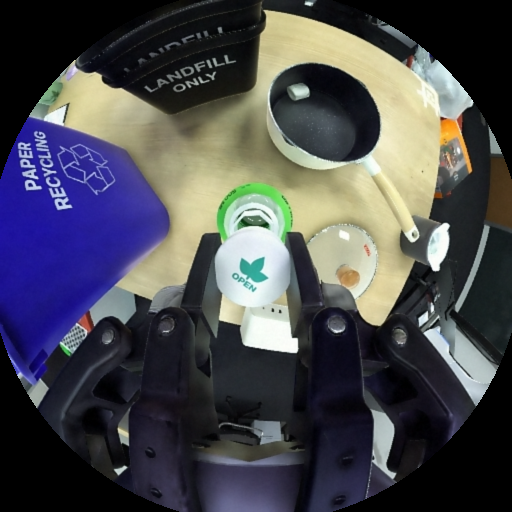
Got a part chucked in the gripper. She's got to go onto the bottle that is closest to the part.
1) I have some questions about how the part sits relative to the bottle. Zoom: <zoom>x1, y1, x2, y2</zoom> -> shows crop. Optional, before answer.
<zoom>200, 180, 320, 300</zoom>
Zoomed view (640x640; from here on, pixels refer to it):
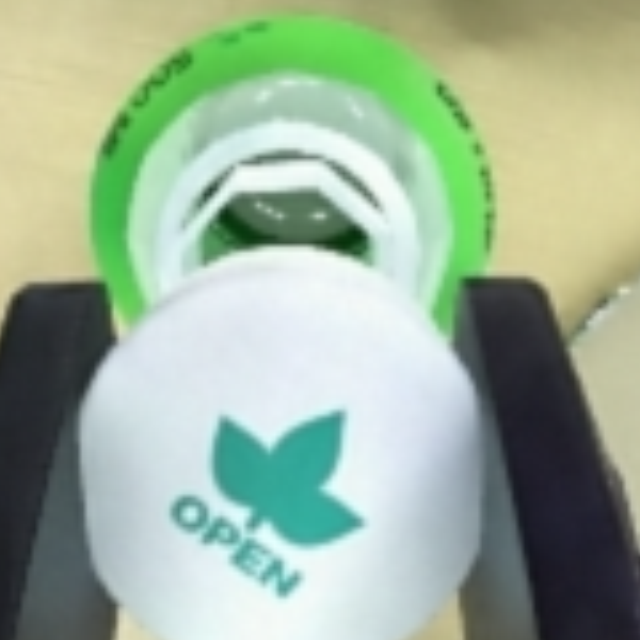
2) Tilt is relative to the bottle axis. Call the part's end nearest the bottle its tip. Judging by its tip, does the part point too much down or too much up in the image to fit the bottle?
down
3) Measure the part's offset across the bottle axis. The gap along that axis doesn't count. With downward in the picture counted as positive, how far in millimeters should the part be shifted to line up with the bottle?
-7.7 mm
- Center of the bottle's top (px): (282,287)
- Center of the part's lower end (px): (286,417)
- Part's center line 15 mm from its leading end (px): (281,463)
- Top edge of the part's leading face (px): (286,245)
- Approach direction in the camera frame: [0.01, -0.32, 0.95]
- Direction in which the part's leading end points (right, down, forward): [0.01, -0.21, 0.98]
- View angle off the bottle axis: 12°
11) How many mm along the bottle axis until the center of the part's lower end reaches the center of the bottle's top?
Hard to tell from nearly end-on: roughly 15 to 26 mm. A look from the side would settle it.
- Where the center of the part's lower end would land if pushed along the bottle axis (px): (290,359)
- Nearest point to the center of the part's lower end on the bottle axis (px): (276,331)
